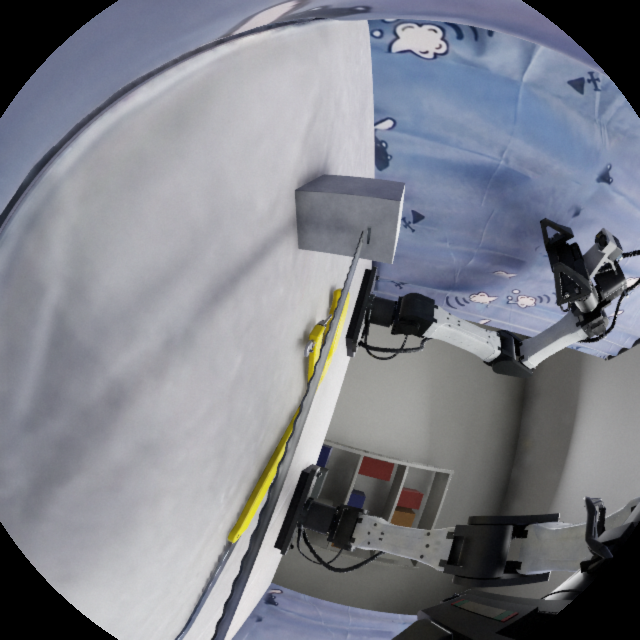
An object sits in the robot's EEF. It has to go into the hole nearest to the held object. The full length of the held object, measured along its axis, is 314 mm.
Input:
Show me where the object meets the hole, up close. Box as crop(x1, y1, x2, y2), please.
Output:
crop(320, 210, 420, 310)
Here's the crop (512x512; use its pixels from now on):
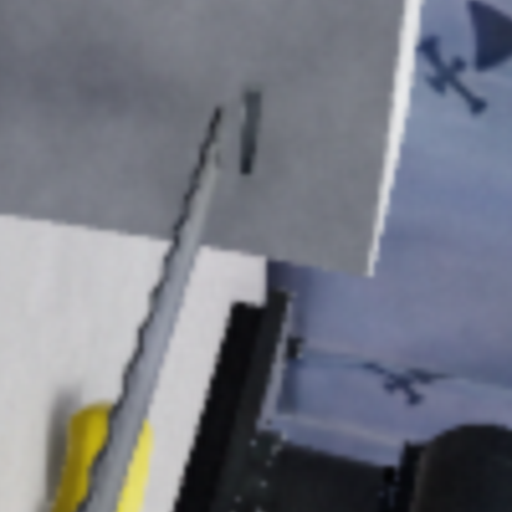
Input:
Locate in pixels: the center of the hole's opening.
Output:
(248, 132)
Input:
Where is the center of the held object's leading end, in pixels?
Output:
(223, 130)
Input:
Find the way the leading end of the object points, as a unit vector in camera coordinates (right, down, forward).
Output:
[0.27, -0.66, 0.70]
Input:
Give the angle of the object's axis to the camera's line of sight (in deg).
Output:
25
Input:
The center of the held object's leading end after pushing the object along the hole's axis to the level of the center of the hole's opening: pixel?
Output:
(226, 124)
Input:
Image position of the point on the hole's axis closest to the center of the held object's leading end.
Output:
(244, 138)
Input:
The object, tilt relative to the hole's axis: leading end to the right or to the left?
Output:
Left
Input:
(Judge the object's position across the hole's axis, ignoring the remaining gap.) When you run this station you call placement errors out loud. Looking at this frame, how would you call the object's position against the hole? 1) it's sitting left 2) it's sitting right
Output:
1
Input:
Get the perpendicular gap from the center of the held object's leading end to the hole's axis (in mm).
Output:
2.8
